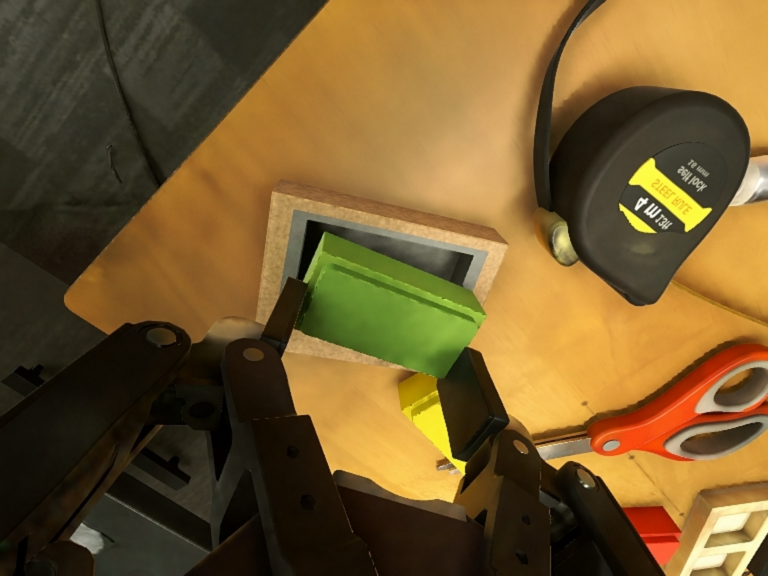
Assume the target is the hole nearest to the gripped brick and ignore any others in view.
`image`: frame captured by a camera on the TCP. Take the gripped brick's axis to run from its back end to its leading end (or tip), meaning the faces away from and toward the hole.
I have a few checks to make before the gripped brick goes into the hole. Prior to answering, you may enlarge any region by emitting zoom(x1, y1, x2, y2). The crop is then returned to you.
zoom(170, 150, 550, 530)
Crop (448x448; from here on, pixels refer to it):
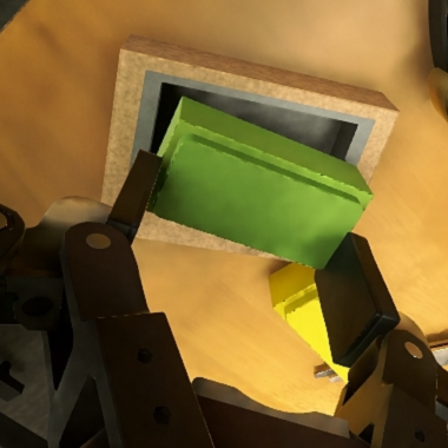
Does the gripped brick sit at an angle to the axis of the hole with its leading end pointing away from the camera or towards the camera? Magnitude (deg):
1° away
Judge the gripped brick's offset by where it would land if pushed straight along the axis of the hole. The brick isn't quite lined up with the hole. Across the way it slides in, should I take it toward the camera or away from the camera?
toward
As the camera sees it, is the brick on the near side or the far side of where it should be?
the far side
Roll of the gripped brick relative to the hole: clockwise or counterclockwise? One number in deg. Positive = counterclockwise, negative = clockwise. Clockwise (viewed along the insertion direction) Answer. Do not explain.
-11
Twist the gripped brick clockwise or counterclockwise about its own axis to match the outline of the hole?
Counterclockwise
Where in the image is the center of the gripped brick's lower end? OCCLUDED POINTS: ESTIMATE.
[253, 171]
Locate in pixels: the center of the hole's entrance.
[250, 149]
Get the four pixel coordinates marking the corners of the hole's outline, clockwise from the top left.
[160, 81], [358, 124], [326, 206], [144, 174]
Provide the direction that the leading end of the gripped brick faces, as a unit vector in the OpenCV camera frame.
[-0.08, -0.46, 0.89]
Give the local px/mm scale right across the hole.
3.0
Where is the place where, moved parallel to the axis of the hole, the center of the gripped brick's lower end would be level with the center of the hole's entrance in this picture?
[252, 167]
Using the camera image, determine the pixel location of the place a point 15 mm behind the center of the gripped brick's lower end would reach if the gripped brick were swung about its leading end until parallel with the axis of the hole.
[256, 195]
